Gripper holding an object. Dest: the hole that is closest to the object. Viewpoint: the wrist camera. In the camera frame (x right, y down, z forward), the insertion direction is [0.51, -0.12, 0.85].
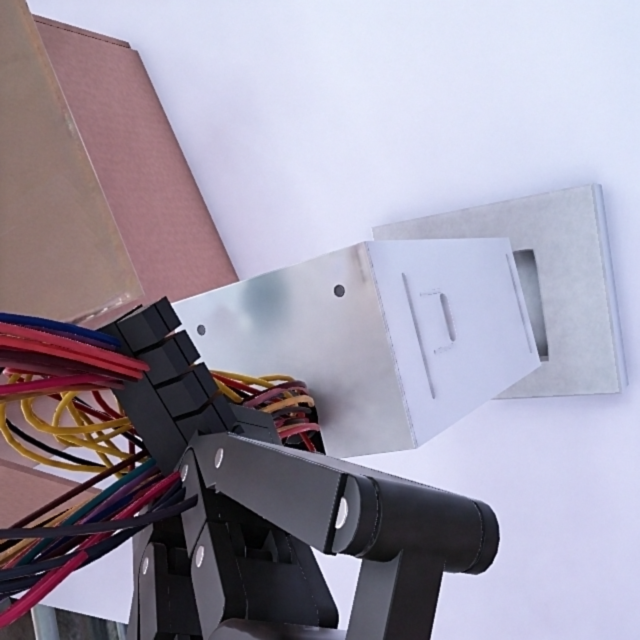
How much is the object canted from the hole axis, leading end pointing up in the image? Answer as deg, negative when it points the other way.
-1

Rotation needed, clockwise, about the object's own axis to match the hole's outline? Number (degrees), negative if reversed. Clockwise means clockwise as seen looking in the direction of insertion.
6

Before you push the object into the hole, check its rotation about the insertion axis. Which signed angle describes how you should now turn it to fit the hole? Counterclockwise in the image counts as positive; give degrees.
-6°

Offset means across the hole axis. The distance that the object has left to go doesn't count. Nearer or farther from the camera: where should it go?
farther

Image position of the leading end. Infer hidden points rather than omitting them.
(445, 319)

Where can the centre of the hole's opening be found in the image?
(470, 313)

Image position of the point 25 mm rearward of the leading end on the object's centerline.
(426, 325)

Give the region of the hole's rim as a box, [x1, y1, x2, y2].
[398, 247, 550, 371]

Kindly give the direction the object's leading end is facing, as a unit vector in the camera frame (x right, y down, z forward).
[0.52, -0.11, 0.85]

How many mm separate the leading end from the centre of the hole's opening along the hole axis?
75.3 mm

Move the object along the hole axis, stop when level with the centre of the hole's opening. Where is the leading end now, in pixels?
(490, 304)
